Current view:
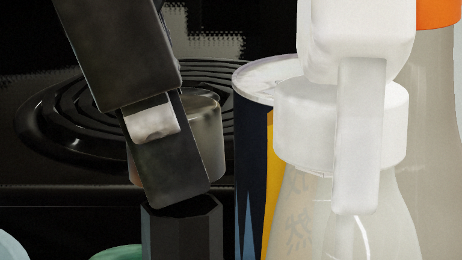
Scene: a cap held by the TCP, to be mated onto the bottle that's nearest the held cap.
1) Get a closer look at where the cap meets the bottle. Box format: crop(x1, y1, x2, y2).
crop(60, 90, 230, 260)
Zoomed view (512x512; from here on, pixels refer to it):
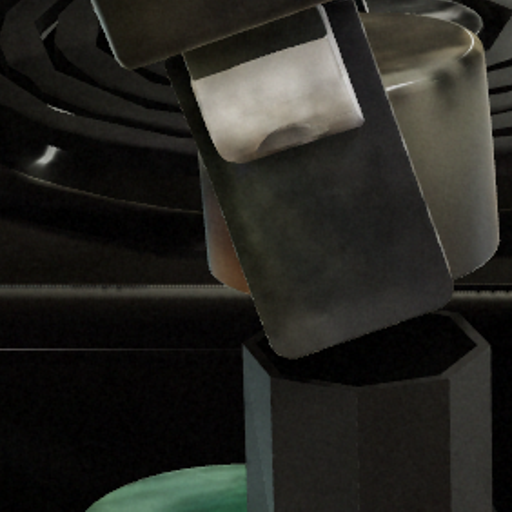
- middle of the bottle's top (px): (364, 344)
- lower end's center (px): (354, 255)
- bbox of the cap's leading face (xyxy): [208, 207, 499, 306]
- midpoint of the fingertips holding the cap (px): (354, 267)
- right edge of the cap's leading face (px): (500, 245)
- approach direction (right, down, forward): [0.01, 0.95, 0.32]
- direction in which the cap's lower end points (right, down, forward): [0.06, 0.95, 0.31]
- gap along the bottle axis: 8 mm
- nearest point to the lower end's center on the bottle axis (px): (363, 279)
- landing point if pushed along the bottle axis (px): (355, 319)
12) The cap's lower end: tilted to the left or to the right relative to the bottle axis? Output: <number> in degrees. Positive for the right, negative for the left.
3
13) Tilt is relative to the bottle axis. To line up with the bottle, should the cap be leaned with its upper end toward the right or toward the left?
Its upper end should be leaned toward the right.
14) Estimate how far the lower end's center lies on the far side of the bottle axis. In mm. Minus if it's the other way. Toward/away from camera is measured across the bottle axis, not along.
8
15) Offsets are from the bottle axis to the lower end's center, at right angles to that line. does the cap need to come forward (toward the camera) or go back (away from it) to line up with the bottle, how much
forward, 8 mm
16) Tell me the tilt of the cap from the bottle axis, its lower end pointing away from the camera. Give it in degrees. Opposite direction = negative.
-1
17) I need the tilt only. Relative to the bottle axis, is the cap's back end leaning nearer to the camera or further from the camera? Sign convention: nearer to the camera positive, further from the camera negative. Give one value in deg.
-1
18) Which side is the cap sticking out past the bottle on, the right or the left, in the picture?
left
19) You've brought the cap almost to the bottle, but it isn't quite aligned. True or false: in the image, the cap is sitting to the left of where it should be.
True
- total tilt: 3 degrees
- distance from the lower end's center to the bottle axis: 8 mm
